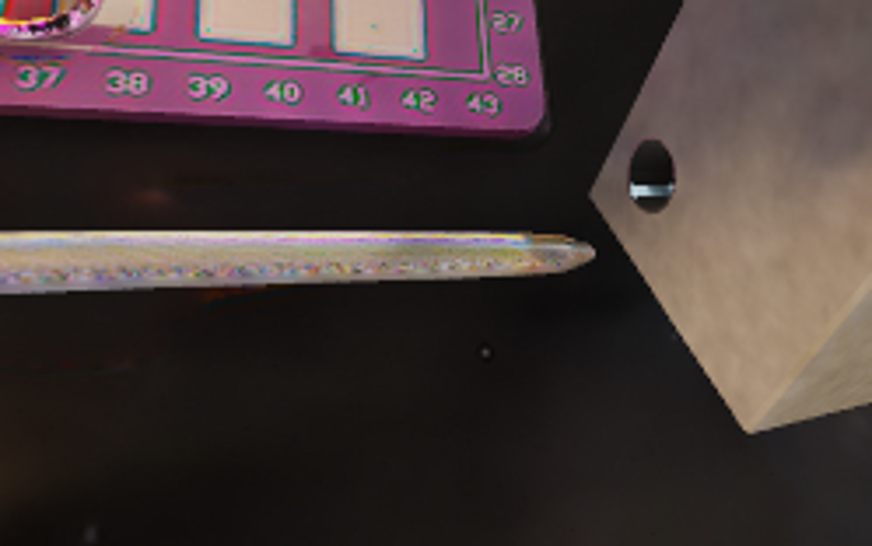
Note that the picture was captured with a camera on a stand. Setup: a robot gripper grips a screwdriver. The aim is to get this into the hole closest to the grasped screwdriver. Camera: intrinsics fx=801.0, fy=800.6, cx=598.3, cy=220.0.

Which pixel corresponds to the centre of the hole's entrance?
(651, 174)

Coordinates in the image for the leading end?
(594, 253)

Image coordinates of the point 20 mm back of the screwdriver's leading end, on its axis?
(390, 252)

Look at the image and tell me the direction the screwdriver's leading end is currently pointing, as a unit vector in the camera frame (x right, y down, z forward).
[0.90, 0.02, 0.44]

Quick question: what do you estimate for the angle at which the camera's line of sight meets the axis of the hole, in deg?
50.7

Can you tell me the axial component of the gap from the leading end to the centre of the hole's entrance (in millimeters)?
6.7

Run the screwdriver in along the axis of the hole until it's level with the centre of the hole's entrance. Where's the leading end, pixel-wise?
(647, 250)

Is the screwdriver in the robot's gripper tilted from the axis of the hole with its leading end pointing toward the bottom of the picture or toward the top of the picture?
Down

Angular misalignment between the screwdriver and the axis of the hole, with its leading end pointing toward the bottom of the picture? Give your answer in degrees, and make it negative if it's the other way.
2.8

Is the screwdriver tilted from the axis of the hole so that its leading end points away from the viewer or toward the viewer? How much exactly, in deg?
9.4° toward

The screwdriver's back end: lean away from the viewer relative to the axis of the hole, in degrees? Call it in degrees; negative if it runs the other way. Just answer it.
9.4

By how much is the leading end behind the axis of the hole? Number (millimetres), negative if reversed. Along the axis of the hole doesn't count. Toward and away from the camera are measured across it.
1.0

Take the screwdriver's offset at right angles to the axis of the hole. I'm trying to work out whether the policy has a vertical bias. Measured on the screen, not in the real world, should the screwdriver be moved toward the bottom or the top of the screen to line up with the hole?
Top
